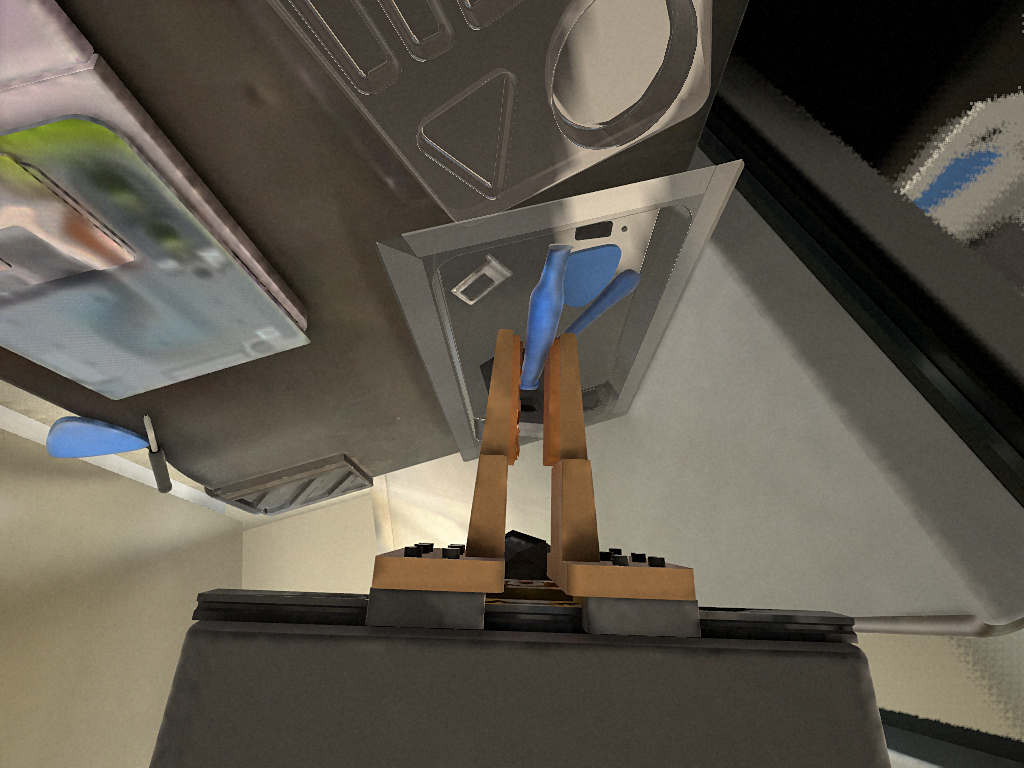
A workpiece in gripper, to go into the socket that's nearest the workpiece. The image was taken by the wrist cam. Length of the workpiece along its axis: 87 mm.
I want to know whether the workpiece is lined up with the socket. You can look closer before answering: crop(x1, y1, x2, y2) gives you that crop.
crop(470, 330, 570, 430)
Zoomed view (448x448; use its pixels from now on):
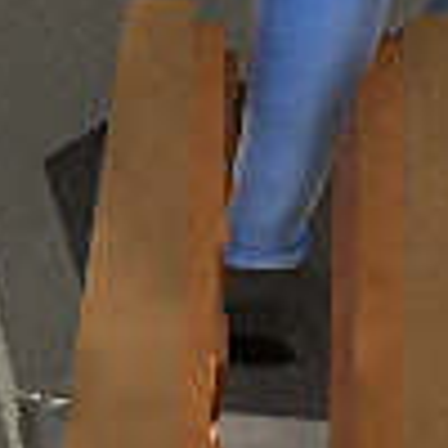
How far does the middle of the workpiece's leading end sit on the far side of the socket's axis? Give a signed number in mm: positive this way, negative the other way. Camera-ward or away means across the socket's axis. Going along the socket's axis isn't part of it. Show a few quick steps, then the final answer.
Leading end at (250, 258), socket at (252, 333)
Gap along the axis ≈ 7.0 mm
Pushed straight in, it lands at (246, 280)
Its miss has a component of 50.6 px to the far side
Scale that way ≈ 11.06 px/mm
Offset = 50.6 / 11.06 = 4.6 mm
Answer: 4.6
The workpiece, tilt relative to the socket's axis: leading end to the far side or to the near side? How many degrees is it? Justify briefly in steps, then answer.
If it were straight, the workpiece would be seen about 16° from end-on
It's seen about 18° from end-on
Its back end leans 18 - 16 = 2° to the far side, so its leading end points to the near side
Answer: near side, 2°
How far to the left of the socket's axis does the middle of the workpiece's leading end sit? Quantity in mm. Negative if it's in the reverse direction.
1.4
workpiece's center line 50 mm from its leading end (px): (309, 8)
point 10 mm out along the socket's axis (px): (258, 304)
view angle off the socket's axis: 14°
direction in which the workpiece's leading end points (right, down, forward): [-0.04, 0.30, 0.95]
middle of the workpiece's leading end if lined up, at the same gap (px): (256, 313)
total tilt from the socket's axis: 1°
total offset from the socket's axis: 4.8 mm
